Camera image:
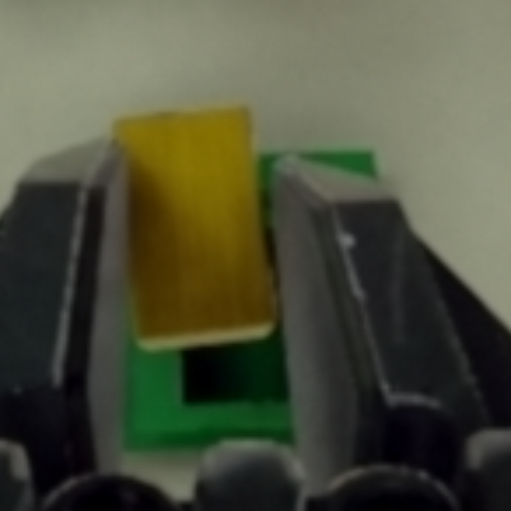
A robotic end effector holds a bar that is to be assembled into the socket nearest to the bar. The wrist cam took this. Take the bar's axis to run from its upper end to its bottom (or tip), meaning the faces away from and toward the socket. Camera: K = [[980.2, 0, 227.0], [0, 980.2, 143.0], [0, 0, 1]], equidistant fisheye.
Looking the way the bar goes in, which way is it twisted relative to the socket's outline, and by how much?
Counterclockwise, 5°
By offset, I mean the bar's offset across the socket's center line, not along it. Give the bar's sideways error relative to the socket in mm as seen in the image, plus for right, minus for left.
-5.9 mm
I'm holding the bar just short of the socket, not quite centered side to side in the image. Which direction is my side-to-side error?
Leftward.
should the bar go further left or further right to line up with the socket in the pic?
further right
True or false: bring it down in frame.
True
